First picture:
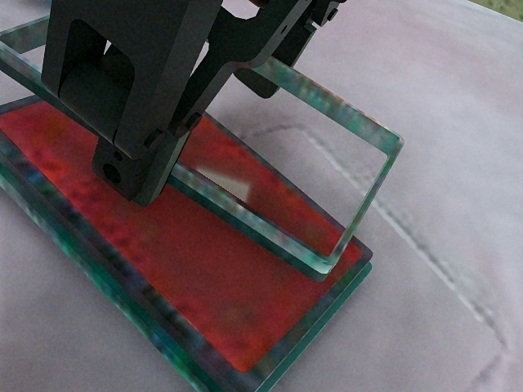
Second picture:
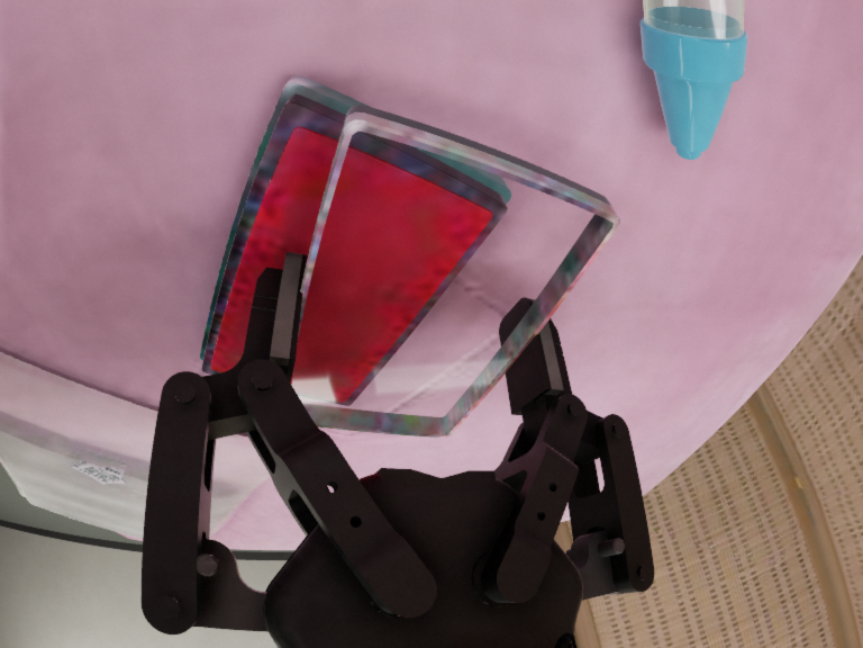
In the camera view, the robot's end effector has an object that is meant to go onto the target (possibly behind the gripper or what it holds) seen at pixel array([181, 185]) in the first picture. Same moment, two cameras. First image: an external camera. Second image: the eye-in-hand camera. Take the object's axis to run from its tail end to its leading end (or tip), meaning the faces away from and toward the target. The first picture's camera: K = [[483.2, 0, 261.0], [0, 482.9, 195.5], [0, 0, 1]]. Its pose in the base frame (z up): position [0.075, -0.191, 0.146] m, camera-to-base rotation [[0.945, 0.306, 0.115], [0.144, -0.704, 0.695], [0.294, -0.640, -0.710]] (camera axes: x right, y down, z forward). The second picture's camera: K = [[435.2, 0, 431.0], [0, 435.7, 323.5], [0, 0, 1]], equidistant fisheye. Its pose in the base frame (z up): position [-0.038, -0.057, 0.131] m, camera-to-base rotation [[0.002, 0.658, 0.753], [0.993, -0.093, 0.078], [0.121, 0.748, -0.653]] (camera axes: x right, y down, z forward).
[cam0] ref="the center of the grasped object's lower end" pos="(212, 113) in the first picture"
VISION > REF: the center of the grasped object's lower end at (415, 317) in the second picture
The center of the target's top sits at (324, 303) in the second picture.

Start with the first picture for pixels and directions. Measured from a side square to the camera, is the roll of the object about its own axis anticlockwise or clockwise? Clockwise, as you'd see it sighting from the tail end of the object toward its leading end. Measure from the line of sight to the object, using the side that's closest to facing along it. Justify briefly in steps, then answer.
Across its leading end, its midline runs from (75, 25) to (364, 210)
Square to the camera, that would run from (32, 55) to (374, 164)
So it's rolled about 23° clockwise
Answer: Clockwise
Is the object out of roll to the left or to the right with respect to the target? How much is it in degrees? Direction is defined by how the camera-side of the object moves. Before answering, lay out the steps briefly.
Across its leading end, its midline runs from (75, 25) to (364, 210)
Matched to the target, that would run from (98, 17) to (350, 228)
So it's rolled about 10° to the right
Answer: Right, 10 deg
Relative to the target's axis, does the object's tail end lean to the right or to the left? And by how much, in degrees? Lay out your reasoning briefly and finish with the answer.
Leading end at (212, 113)
10 mm back along its center line: (218, 91)
If it were straight, that would be at (218, 91)
The difference has a component of 0.1 px to the right
At about 2.9 px/mm, that's 0.1 / 2.9 = 0.0 mm
Its tail end leans asin(0.0 / 10) = 0° that way
Answer: 0 deg
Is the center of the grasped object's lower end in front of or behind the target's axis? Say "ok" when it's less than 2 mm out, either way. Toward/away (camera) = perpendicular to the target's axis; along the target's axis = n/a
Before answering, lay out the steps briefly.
The first picture: leading end at (212, 113), target at (181, 185)
The second picture: leading end at (415, 317), target at (324, 303)
Let g be the gap along the axis, d the offset away from the first picture's camera, and s the offset to the right in the first picture
s ≈ 3.6 mm
In the first picture it looks 28.1 mm out along the axis: 0.68 g + 0.73 d - 0.01 s = 28.1
In the second picture it looks 2.8 mm out along the axis: 0.72 g - 0.19 d + 0.67 s = 2.8
Solving: g = 8.6 mm, d = 30.5 mm
Answer: Behind
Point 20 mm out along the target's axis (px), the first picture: (193, 141)
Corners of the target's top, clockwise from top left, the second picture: (284, 100), (517, 205), (352, 409), (199, 373)
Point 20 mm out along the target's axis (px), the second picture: (322, 349)
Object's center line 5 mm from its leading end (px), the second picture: (417, 329)
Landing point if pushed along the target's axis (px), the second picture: (413, 298)
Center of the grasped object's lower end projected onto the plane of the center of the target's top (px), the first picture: (207, 130)
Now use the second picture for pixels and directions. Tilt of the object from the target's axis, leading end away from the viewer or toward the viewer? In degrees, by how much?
0 deg
